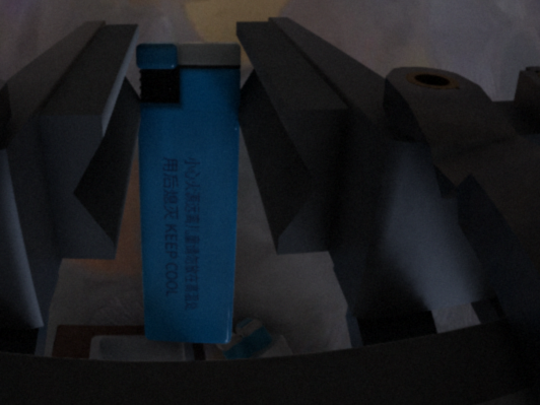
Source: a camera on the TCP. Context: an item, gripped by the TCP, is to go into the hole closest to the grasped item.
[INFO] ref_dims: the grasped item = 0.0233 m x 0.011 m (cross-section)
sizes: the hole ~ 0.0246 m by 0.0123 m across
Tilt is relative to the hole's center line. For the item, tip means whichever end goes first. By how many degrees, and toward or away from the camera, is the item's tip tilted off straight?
4 degrees, toward the camera.
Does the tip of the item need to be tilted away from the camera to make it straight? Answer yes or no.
yes
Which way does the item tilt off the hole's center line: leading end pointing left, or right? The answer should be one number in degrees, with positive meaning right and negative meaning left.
0
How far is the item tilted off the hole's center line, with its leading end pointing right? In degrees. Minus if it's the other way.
0
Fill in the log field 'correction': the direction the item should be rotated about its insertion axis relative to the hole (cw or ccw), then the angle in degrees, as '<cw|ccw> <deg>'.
ccw 9
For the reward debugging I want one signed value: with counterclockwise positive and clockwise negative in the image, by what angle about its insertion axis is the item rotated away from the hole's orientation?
-9°
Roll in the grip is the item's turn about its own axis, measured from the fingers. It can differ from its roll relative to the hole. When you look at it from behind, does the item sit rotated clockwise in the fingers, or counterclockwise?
clockwise
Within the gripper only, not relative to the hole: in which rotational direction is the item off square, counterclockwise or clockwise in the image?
Clockwise
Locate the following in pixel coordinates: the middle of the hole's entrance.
(141,351)
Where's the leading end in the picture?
(188,332)
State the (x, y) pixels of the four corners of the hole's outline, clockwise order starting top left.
(100,338), (182,336), (186,364), (97,366)
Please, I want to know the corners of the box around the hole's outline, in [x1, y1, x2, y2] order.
[97, 336, 186, 366]
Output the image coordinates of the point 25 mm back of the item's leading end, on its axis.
(189,255)
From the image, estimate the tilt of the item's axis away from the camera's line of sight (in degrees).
53
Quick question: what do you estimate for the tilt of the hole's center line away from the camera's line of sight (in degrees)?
46
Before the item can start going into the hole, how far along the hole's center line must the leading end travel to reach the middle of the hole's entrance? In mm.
8.4 mm
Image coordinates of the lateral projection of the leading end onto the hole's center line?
(140,330)
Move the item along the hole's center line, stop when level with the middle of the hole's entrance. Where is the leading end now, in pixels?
(188,353)
